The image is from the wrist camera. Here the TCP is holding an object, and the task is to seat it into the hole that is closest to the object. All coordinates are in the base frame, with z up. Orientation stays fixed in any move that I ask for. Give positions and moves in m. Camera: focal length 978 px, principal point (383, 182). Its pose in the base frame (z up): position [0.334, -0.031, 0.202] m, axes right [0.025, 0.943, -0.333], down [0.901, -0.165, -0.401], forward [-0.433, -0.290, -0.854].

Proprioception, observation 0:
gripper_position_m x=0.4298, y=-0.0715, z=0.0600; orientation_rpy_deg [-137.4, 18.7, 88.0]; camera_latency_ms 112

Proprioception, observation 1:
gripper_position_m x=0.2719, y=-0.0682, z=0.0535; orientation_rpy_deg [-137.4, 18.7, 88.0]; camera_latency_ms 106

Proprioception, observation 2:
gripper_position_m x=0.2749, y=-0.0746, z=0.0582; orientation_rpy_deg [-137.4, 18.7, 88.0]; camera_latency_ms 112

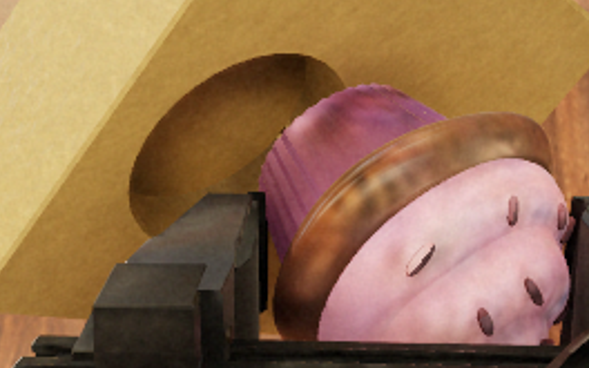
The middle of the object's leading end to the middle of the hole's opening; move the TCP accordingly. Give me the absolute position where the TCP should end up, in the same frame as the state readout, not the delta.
x=0.2807, y=-0.0843, z=0.0718
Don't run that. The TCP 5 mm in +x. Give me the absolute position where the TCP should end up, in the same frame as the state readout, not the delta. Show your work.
Now at x=0.2749, y=-0.0746, z=0.0582
Move by x=0.0050, y=0.0000, z=0.0000
x: 0.2749 + 0.0050 = 0.2799
y: -0.0746 + 0.0000 = -0.0746
z: 0.0582 + 0.0000 = 0.0582
Answer: x=0.2799, y=-0.0746, z=0.0582
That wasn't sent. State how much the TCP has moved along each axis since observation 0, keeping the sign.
x=-0.1549, y=-0.0031, z=-0.0018
